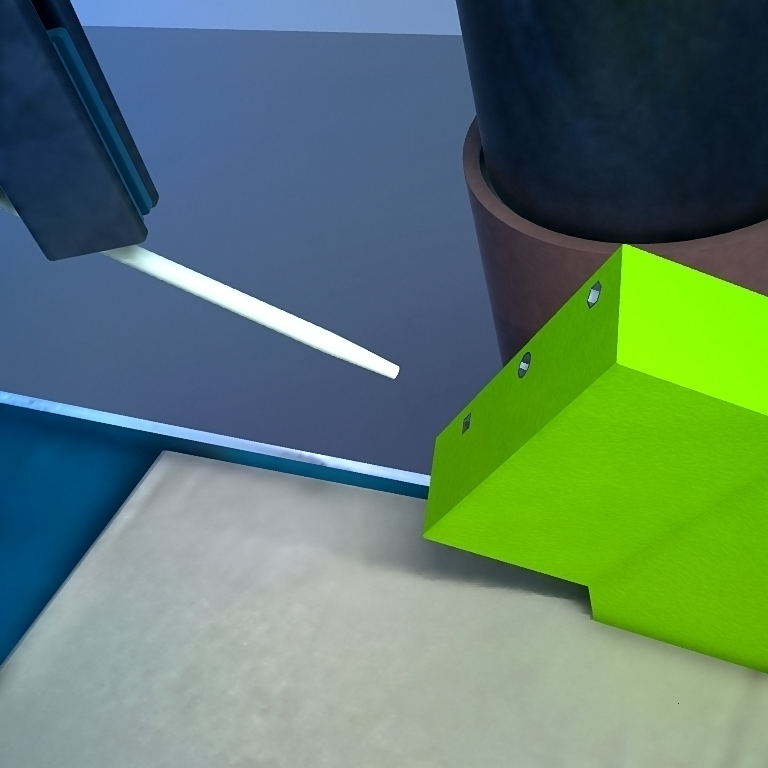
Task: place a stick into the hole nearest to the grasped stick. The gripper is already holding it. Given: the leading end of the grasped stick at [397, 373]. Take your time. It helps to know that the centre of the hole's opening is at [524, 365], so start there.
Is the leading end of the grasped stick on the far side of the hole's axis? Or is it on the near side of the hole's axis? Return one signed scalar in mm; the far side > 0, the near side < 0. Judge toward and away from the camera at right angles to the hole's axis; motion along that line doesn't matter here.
2.9
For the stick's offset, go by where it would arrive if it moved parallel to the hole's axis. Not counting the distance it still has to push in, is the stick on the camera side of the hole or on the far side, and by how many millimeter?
On the far side, 2.9 mm.
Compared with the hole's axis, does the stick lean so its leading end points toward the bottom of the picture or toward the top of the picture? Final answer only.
Down
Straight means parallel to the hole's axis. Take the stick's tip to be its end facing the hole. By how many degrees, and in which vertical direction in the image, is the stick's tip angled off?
5.7° down
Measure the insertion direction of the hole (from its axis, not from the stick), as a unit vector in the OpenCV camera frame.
[0.92, 0.30, 0.24]
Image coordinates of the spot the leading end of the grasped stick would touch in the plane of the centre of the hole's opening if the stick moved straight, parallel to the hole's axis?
[505, 408]
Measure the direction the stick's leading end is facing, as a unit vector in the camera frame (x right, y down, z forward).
[0.87, 0.38, 0.30]
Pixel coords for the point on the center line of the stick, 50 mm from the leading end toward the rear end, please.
[199, 284]
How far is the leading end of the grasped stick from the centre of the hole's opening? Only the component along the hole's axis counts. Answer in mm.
27.7 mm
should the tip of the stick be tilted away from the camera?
no
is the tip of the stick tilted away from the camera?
yes
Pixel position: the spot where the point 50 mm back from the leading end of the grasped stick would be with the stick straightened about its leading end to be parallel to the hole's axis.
[189, 305]
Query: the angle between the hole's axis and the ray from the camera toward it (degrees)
70.3°
